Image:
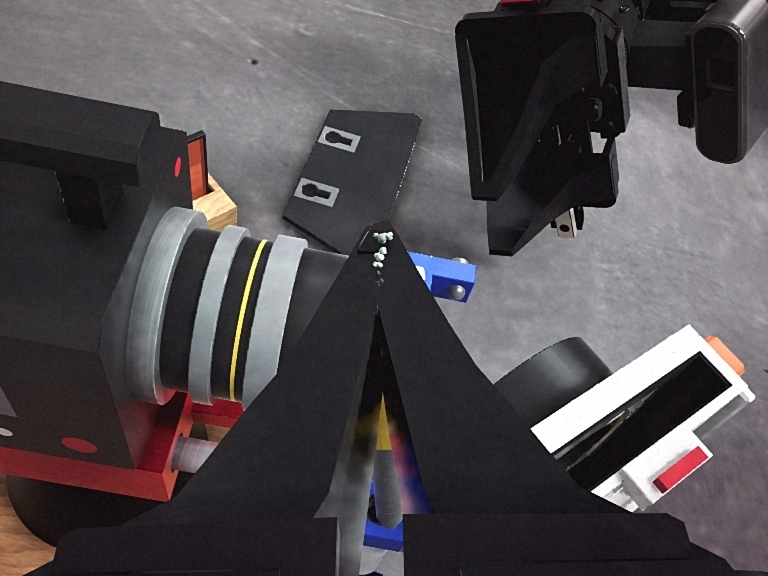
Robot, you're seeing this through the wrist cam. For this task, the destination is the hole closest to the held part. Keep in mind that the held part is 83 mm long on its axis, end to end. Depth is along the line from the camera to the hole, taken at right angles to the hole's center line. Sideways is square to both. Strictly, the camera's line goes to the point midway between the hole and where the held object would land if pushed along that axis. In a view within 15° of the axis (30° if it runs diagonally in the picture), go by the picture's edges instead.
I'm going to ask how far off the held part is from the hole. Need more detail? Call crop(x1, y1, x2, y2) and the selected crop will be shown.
crop(330, 426, 480, 576)
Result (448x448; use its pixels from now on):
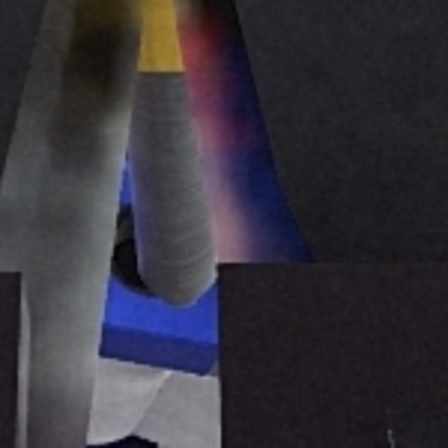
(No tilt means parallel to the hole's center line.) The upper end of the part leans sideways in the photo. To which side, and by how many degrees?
Left, 11.6°
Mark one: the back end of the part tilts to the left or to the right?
left
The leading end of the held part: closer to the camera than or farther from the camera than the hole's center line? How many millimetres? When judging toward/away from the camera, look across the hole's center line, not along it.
Closer, 6.5 mm
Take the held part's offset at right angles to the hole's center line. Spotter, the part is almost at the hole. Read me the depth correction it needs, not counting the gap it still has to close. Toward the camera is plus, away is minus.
-6.5 mm
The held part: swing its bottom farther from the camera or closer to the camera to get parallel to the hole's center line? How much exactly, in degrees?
Farther, 1.0°
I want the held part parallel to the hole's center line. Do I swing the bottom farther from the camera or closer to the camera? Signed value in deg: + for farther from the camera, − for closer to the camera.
1.0
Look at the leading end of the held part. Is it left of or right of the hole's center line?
Right
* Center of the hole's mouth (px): (152, 247)
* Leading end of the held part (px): (180, 286)
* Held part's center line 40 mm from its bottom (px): (166, 60)
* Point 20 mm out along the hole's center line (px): (186, 170)
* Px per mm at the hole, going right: 10.8
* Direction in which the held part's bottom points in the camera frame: [0.03, 0.65, 0.76]
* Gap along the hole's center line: 12.0 mm
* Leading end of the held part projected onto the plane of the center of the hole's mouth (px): (160, 328)
